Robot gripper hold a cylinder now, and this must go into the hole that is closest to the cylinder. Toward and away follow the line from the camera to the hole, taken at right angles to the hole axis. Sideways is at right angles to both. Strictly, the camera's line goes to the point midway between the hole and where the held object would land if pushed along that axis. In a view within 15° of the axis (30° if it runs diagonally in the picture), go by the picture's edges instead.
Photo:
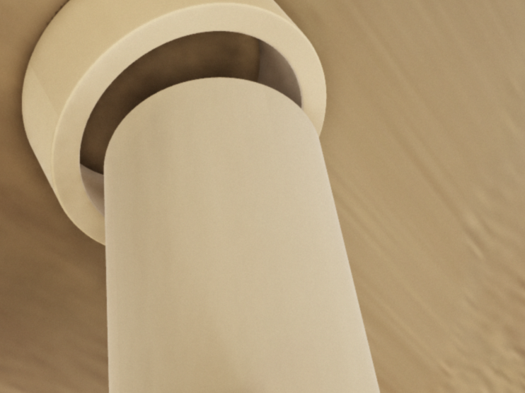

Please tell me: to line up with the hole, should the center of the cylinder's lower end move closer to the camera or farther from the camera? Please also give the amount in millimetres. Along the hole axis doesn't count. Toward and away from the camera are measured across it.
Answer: 0.0 mm
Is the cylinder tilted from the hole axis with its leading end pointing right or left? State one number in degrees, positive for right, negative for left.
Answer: 16.8
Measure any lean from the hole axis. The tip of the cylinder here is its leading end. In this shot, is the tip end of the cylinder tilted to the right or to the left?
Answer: It's tilted to the right.
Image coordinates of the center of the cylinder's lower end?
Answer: (212, 167)
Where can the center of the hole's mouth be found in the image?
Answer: (194, 140)
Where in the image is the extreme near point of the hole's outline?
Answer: (138, 59)
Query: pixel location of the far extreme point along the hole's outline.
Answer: (241, 209)
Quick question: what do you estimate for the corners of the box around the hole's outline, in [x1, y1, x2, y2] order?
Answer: [80, 32, 301, 234]
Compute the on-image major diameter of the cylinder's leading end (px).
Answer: 218
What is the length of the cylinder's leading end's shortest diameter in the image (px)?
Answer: 169
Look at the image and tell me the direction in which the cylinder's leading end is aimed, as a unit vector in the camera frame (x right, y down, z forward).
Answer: [-0.07, -0.72, 0.69]
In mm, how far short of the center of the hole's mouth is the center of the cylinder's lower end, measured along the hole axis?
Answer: 6.5 mm
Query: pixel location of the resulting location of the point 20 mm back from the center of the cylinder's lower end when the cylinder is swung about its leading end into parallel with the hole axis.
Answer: (276, 261)
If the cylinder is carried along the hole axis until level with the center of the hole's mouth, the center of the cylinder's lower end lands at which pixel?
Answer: (194, 140)
